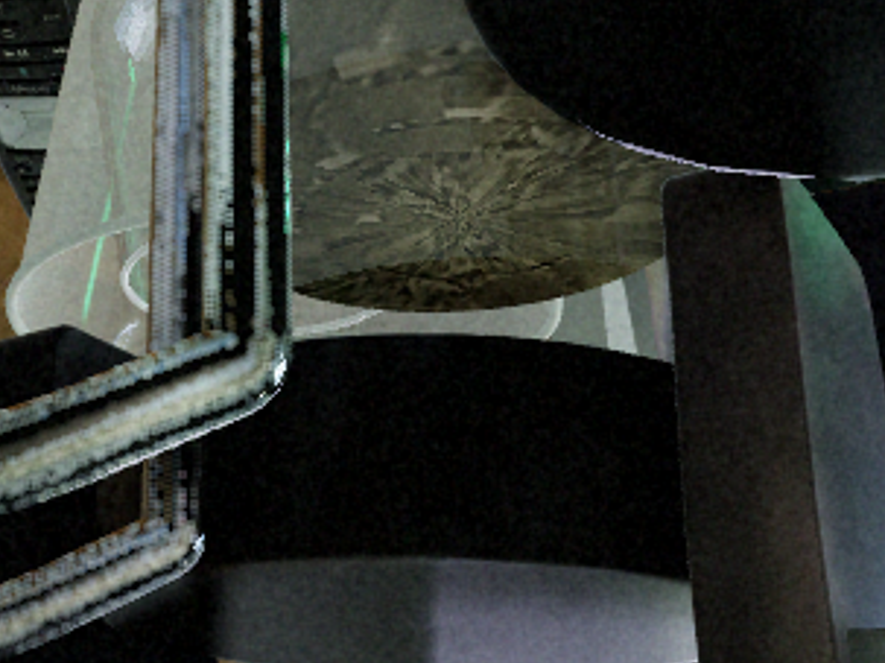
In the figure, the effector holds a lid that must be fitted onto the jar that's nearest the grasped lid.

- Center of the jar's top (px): (459, 218)
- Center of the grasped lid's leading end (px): (435, 442)
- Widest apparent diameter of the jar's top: 504 px
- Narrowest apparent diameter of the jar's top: 215 px
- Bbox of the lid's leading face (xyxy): [103, 330, 774, 521]
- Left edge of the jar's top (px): (211, 232)
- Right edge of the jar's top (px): (710, 204)
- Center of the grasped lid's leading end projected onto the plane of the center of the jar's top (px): (423, 209)
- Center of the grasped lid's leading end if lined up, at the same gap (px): (473, 449)
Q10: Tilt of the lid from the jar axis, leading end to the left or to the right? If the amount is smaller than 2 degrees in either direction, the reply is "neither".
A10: Right
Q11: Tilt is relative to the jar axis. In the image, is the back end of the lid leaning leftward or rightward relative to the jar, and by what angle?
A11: Leftward, 3°
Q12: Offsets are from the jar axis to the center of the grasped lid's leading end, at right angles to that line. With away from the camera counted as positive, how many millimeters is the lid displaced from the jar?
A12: -2 mm
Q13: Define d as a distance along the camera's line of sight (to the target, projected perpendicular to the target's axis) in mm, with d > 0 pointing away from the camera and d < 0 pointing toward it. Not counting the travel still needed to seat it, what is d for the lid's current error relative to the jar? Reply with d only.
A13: -2
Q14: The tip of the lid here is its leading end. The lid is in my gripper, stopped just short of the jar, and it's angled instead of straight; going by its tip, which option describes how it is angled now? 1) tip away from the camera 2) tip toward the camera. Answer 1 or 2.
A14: 2
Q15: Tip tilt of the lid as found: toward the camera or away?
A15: As found, the tip is tilted 2° toward the camera.
